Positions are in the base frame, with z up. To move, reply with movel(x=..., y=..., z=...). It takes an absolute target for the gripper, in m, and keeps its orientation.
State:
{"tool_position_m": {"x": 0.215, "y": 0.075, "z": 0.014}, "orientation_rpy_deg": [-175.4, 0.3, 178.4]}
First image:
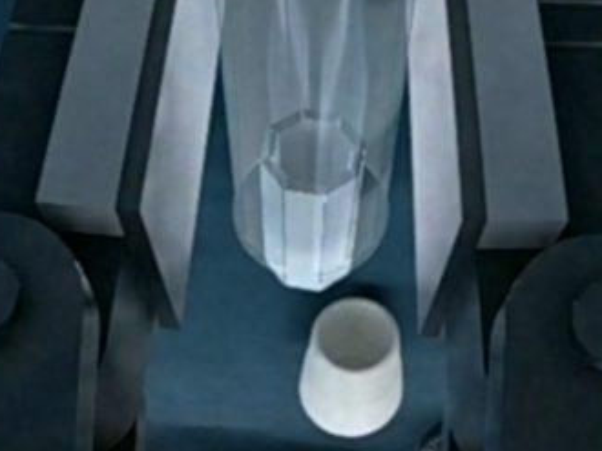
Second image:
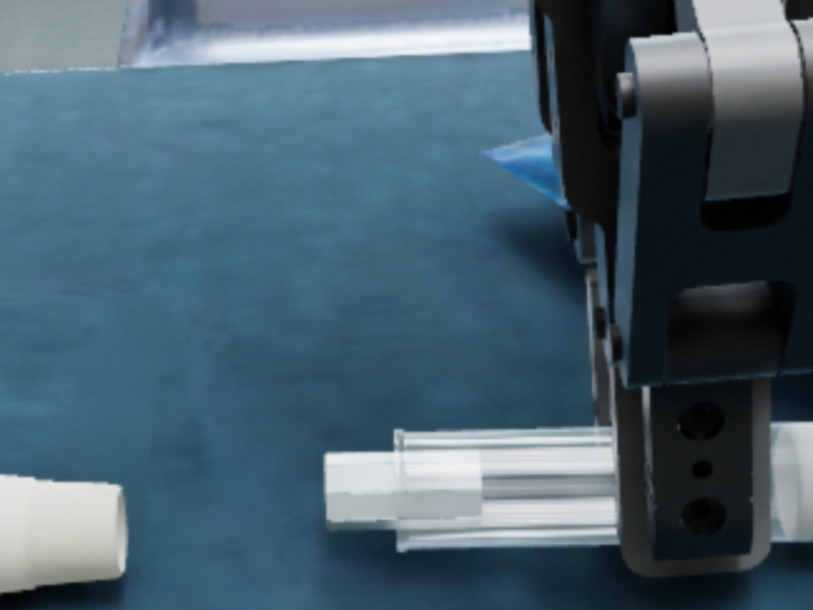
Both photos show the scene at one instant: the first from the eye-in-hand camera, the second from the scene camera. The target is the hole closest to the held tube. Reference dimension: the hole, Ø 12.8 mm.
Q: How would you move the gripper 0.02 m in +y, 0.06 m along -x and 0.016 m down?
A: movel(x=0.155, y=0.095, z=-0.002)
